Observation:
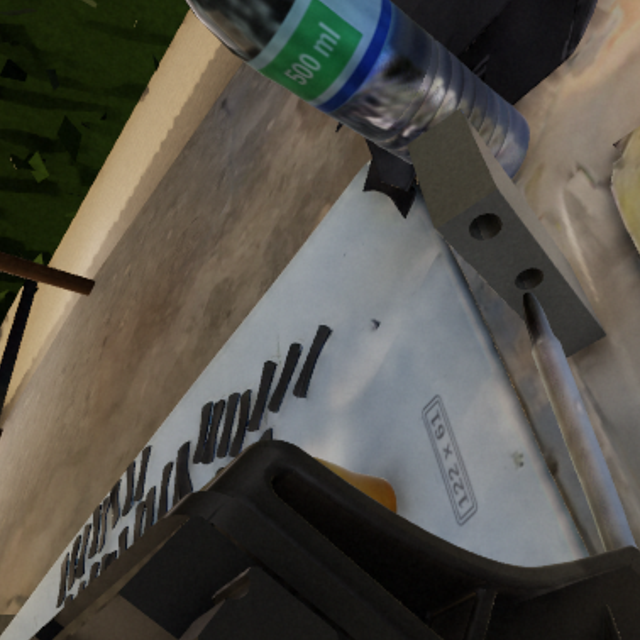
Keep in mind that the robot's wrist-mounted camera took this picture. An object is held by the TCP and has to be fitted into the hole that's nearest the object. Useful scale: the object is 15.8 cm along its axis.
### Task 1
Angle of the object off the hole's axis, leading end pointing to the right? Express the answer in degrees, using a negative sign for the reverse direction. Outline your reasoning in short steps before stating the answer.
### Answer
Leading end at (527, 294)
50 mm back along its center line: (571, 418)
If it were straight, that would be at (578, 411)
The difference has a component of 9.0 px to the left
At about 3.26 px/mm, that's 9.0 / 3.26 = 2.8 mm
Its rear end leans asin(2.8 / 50) = 3° that way, so its leading end points to the right
So: 3
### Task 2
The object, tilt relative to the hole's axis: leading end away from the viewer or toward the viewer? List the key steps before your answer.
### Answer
Leading end at (527, 294)
50 mm back along its center line: (571, 418)
If it were straight, that would be at (578, 411)
The difference has a component of 5.2 px away from the viewer
At about 1.49 px/mm, that's 5.2 / 1.49 = 3.5 mm
Its rear end leans asin(3.5 / 50) = 4° that way, so its leading end points toward the viewer
So: Toward
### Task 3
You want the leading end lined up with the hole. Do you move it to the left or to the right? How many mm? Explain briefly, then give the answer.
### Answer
Leading end at (527, 294), hole at (529, 279)
Gap along the axis ≈ 8.4 mm
Pushed straight in, it lands at (520, 278)
Its miss has a component of 7.7 px to the left
Scale that way ≈ 2.72 px/mm
Offset = 7.7 / 2.72 = 2.8 mm
So: Right, 2.8 mm
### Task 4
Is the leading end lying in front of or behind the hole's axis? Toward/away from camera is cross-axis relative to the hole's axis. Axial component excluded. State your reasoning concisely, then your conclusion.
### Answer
Leading end at (527, 294), hole at (529, 279)
Gap along the axis ≈ 8.4 mm
Pushed straight in, it lands at (520, 278)
Its miss has a component of 4.7 px toward the viewer
Scale that way ≈ 1.79 px/mm
Offset = 4.7 / 1.79 = 2.6 mm
So: In front
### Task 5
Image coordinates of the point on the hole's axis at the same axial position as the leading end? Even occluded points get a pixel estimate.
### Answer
(536, 295)
